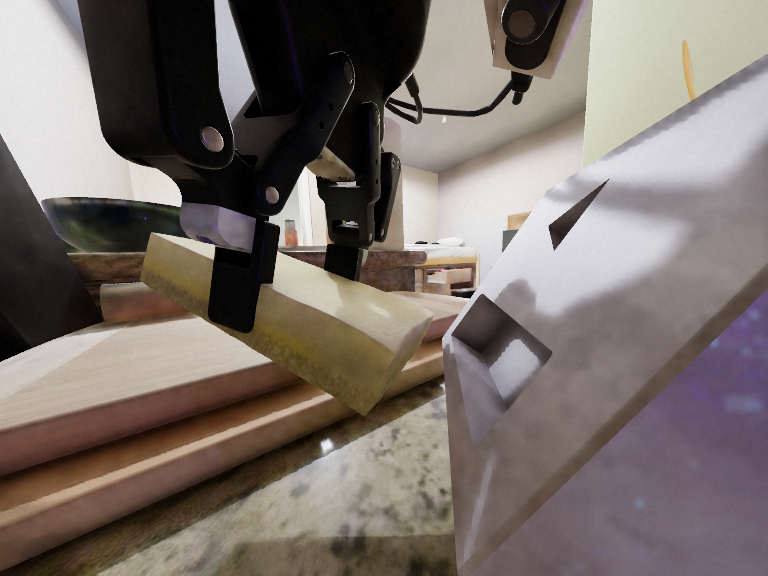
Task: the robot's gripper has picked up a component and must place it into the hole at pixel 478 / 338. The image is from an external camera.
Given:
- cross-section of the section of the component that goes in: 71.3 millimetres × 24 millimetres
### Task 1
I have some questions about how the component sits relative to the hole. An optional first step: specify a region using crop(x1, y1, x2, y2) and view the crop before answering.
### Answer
crop(240, 120, 680, 560)
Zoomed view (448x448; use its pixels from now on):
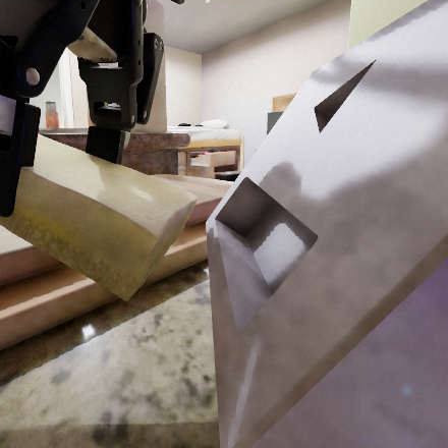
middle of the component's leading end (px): x=177, y=233
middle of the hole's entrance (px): x=243, y=222
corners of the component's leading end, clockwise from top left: x=160, y=230, x=199, y=196, x=184, y=235, x=132, y=309
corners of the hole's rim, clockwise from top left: x=245, y=175, x=324, y=234, x=236, y=336, x=214, y=218
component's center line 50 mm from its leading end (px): x=77, y=187
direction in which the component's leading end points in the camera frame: [0.88, 0.34, -0.32]
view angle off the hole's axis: 72 degrees
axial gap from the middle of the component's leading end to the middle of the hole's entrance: 14.5 mm
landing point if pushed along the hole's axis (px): x=209, y=255
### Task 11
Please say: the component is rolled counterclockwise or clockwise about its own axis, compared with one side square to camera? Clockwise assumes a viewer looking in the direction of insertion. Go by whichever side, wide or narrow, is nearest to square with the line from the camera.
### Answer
clockwise
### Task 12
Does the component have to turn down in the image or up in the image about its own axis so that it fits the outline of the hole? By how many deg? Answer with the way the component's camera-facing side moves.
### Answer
down, 2 degrees
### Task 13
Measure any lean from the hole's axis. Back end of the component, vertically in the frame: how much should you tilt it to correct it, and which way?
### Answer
10°, up
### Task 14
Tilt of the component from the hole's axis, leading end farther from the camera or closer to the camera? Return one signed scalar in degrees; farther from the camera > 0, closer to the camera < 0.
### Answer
-13
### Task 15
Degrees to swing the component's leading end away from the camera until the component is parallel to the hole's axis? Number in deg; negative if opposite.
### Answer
13
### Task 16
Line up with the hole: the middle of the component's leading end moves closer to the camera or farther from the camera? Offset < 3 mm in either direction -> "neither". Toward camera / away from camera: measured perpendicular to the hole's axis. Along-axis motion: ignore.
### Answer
closer
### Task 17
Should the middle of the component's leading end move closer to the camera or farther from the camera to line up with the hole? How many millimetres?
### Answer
closer, 13.6 mm
